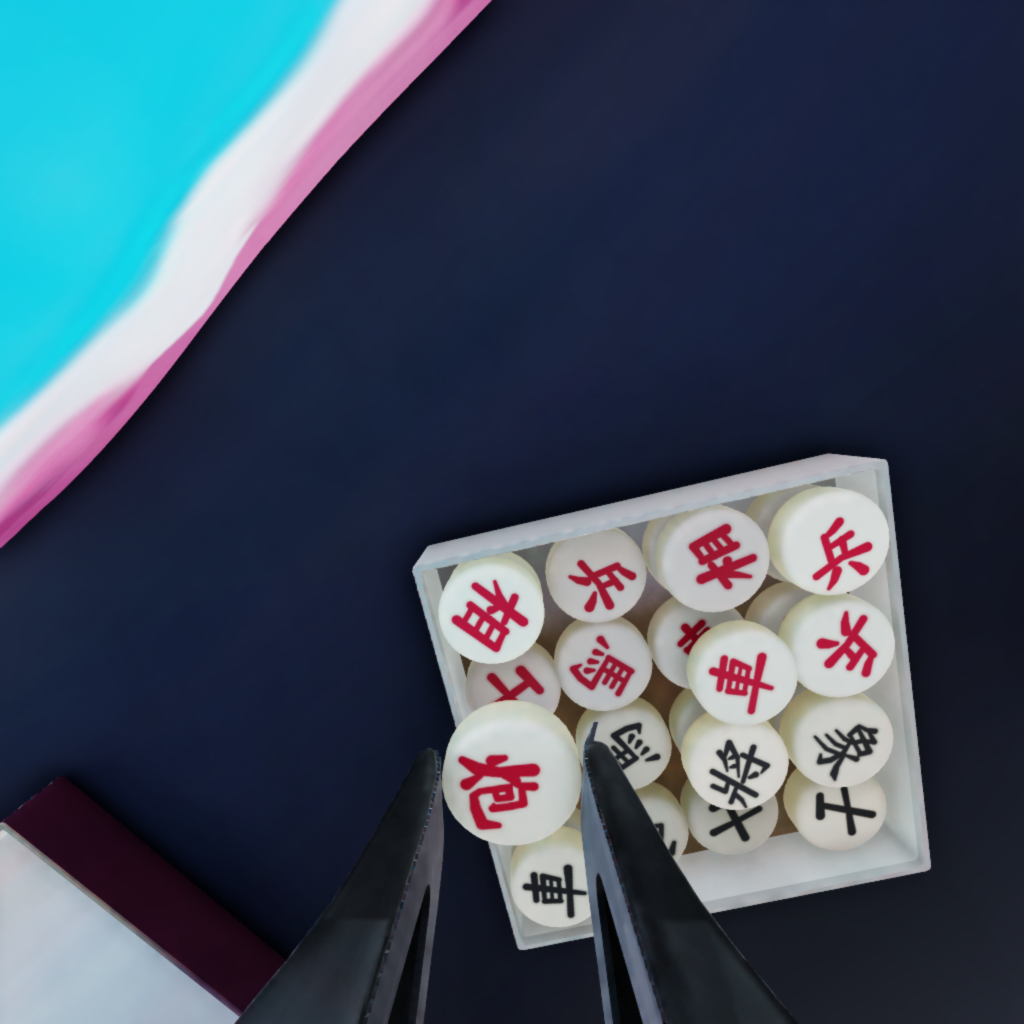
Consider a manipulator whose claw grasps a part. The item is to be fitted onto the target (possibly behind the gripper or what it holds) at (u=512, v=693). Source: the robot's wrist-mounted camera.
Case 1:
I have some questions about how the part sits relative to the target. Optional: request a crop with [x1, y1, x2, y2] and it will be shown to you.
[320, 540, 650, 870]
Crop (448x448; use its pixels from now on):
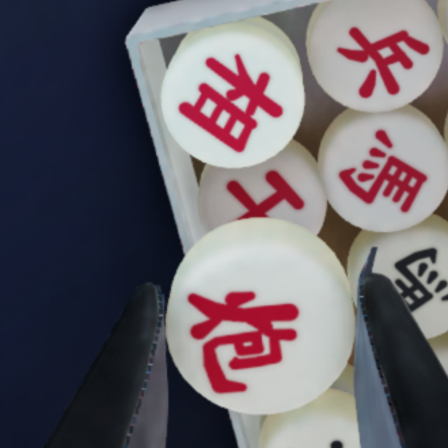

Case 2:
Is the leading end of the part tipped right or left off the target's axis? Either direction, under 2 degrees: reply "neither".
neither

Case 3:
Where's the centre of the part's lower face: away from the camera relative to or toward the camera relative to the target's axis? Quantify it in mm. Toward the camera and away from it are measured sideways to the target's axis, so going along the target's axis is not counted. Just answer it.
Toward, 6.2 mm

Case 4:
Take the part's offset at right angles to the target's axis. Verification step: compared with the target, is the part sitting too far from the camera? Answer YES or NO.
NO
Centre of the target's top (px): (261, 208)
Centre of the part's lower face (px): (260, 294)
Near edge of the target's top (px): (261, 148)
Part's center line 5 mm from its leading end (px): (260, 316)
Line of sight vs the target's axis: 30 degrees
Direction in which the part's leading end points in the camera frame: [0.01, -0.16, 0.99]
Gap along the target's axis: 35.6 mm
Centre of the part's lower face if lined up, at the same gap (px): (261, 331)
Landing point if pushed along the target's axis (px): (261, 180)
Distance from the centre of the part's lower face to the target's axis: 6.2 mm
